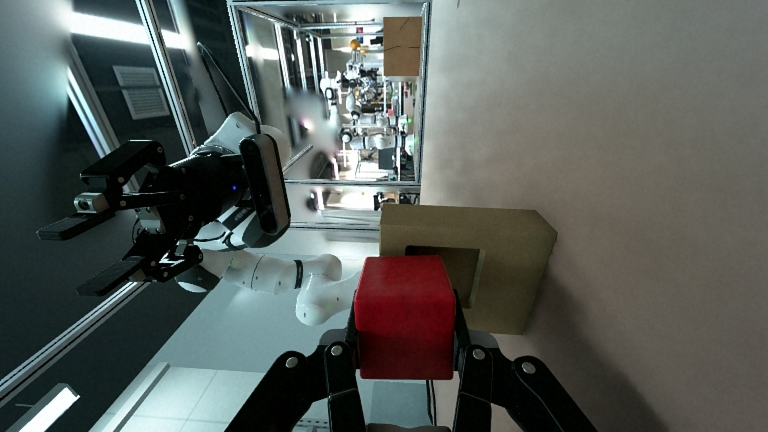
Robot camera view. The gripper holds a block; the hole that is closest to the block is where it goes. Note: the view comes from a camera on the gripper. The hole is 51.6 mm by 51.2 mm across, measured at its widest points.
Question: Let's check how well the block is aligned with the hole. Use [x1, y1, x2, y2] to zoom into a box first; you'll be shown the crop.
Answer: [270, 132, 570, 432]
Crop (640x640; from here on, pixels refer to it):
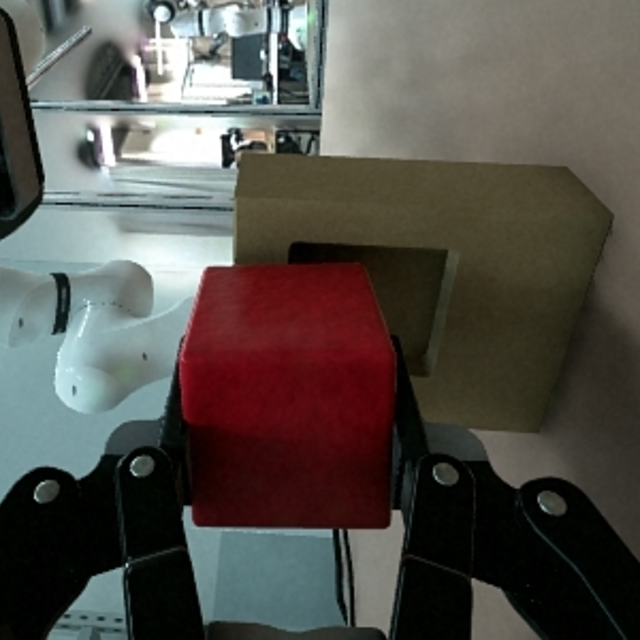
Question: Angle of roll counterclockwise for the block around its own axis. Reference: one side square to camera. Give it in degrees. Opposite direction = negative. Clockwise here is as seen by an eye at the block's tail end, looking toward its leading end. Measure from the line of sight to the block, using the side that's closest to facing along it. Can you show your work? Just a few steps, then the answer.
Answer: Across its leading end, its midline runs from x=208, y=335 to x=363, y=333
Square to the camera, that would run from x=208, y=335 to x=363, y=333
So it's rolled about 0°
=> 0
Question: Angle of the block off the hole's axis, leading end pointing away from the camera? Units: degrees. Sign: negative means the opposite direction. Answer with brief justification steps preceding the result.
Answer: Leading end at x=285, y=334
30 mm back along its center line: x=287, y=394
If it were straight, that would be at x=284, y=412
The difference has a component of 15.4 px closer to the camera
At about 2.77 px/mm, that's 15.4 / 2.77 = 5.6 mm
Its tail end leans asin(5.6 / 30) = 11° that way, so its leading end points farther from the camera
=> 11
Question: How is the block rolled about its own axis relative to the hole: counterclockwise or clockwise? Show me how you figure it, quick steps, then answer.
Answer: Across its leading end, its midline runs from x=208, y=335 to x=363, y=333
Matched to the hole, that would run from x=208, y=330 to x=363, y=338
So it's rolled about 4° counterclockwise
=> Counterclockwise
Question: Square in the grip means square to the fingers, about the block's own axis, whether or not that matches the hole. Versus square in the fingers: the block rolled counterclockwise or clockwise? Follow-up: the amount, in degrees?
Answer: 1° counterclockwise
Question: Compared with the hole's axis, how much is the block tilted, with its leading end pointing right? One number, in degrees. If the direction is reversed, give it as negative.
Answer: -2
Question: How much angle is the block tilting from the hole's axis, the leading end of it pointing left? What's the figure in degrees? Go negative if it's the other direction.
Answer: 2
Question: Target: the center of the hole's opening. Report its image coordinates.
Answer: x=364, y=313
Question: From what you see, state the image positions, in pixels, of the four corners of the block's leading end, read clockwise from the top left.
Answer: x=203, y=263, x=364, y=260, x=362, y=401, x=212, y=401
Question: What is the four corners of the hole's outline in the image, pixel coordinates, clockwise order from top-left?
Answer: x=289, y=241, x=460, y=250, x=432, y=377, x=281, y=368
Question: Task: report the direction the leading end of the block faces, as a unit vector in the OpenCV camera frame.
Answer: [0.05, -0.27, 0.96]
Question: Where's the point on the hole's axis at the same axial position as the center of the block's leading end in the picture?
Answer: x=368, y=334
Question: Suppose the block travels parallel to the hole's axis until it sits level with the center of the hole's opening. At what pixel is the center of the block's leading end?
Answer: x=285, y=313
